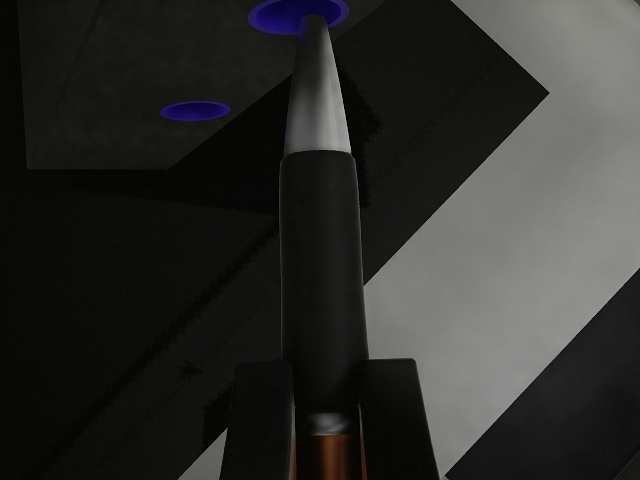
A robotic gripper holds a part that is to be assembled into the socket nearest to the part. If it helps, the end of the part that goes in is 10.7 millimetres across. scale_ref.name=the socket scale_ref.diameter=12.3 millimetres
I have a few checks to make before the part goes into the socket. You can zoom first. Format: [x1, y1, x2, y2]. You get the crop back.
[130, 0, 480, 350]
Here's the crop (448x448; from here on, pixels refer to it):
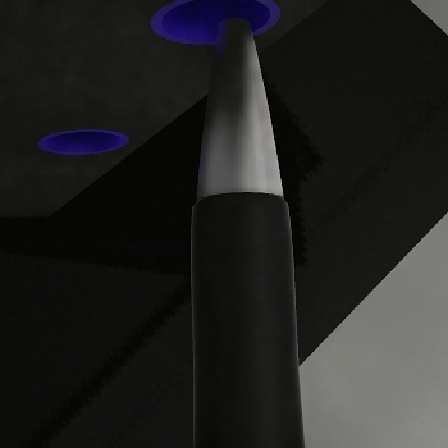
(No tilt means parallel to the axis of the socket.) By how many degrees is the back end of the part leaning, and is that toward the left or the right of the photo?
3.4°, toward the left.
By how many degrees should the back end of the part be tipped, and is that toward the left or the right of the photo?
3.4°, toward the right.
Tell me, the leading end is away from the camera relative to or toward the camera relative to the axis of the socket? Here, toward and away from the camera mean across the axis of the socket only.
Toward
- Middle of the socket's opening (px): (215, 19)
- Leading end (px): (234, 24)
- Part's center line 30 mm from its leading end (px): (244, 306)
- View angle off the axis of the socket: 67.8°
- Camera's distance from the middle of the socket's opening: 10.8 cm
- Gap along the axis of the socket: 2.8 mm
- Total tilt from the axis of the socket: 3.4°
